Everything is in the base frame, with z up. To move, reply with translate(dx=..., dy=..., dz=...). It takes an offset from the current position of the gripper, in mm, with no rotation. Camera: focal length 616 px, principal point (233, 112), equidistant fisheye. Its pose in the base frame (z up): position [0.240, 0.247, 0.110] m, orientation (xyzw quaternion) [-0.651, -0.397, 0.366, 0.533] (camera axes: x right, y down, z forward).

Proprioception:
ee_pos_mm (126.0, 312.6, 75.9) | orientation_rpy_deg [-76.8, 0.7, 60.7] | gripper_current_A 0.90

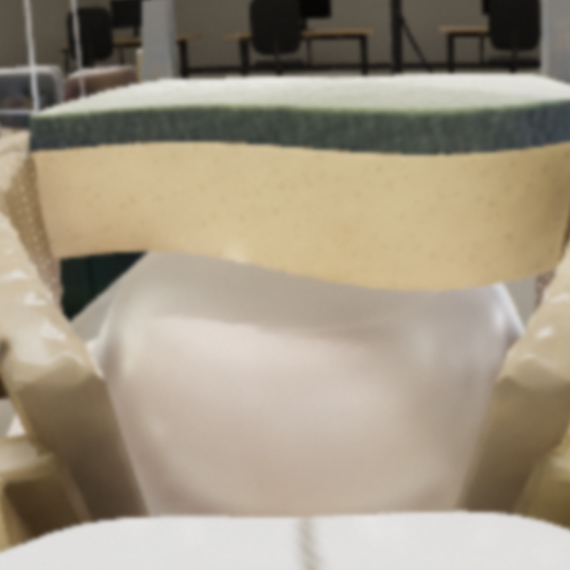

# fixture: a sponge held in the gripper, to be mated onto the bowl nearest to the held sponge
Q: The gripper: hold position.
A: translate(dx=0.0, dy=0.0, dz=0.0)
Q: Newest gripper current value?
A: 0.90 A
